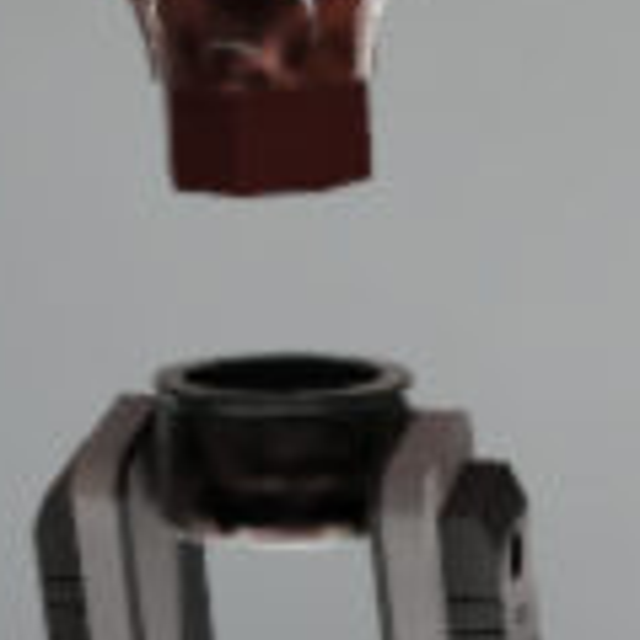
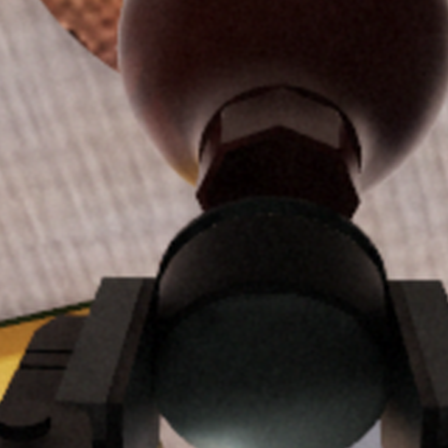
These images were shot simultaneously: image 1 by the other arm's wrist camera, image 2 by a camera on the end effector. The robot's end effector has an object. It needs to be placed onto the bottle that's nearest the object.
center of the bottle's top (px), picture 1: x=270, y=177
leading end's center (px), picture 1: x=283, y=375
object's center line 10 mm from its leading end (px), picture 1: x=284, y=458
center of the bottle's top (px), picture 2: x=277, y=198
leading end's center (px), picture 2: x=271, y=290
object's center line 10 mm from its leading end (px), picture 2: x=271, y=342
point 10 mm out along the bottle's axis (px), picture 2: x=275, y=234
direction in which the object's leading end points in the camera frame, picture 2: [0.03, -0.53, 0.85]
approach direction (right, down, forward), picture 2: [0.06, -0.45, 0.89]
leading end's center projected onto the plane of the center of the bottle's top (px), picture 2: x=276, y=199
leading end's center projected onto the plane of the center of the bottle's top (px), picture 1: x=271, y=177
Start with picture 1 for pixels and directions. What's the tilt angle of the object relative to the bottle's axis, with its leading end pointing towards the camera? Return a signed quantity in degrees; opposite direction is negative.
-4
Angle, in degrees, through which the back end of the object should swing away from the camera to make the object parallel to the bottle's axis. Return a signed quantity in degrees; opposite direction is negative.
4
